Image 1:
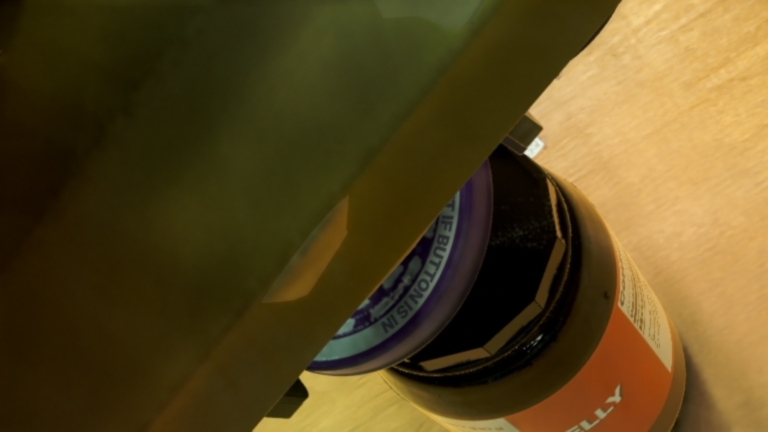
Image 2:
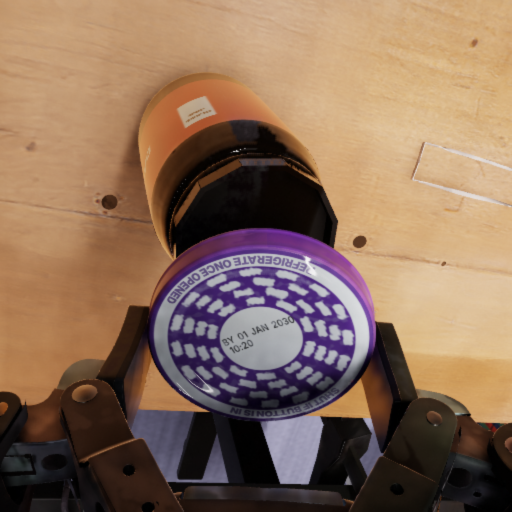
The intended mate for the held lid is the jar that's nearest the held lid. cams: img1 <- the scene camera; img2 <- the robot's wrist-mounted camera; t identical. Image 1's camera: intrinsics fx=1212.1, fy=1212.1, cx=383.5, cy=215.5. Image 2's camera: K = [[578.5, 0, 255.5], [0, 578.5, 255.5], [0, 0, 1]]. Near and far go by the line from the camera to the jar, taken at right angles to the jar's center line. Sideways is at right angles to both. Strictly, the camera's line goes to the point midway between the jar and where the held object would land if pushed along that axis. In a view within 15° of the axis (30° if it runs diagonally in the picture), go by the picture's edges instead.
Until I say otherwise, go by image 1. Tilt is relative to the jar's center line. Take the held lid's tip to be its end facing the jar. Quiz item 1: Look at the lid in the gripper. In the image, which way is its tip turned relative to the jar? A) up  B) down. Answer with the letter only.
A
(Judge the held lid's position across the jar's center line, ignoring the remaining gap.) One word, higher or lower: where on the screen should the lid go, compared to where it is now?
higher
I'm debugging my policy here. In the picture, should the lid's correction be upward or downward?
Upward
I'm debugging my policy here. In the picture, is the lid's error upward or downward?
Downward
